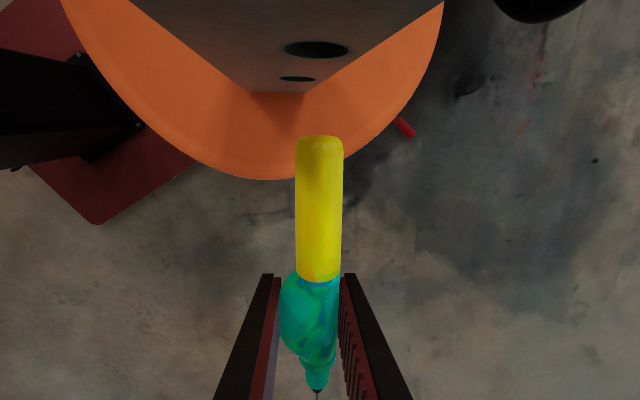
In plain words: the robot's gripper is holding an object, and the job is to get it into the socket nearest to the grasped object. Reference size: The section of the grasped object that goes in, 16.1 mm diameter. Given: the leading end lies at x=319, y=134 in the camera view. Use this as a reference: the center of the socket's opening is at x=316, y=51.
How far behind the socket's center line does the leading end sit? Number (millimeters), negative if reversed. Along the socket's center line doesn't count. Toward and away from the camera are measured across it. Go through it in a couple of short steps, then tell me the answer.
Leading end at x=319, y=134, socket at x=316, y=51
Gap along the axis ≈ 23.5 mm
Pushed straight in, it lands at x=321, y=47
Its miss has a component of 3.3 px toward the viewer
Scale that way ≈ 0.91 px/mm
Offset = 3.3 / 0.91 = 3.6 mm
So: -3.6
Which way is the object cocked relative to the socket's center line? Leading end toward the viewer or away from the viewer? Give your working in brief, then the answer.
If it were straight, the object would be seen about 94° from end-on
It's seen about 92° from end-on
Its rear end leans 94 - 92 = 2° toward the viewer, so its leading end points away from the viewer
So: Away
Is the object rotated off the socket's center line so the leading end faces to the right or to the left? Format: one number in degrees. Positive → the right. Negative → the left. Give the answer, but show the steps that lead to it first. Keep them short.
Leading end at x=319, y=134
50 mm back along its center line: x=318, y=271
If it were straight, that would be at x=316, y=268
The difference has a component of 1.7 px to the right
At about 2.61 px/mm, that's 1.7 / 2.61 = 0.7 mm
Its rear end leans asin(0.7 / 50) = 1° that way, so its leading end points to the left
So: -1
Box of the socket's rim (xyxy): [283, 41, 348, 58]
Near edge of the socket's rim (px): x=315, y=41
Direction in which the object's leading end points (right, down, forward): [0.01, -0.95, -0.31]
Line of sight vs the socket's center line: 78 deg
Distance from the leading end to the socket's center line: 3.9 mm
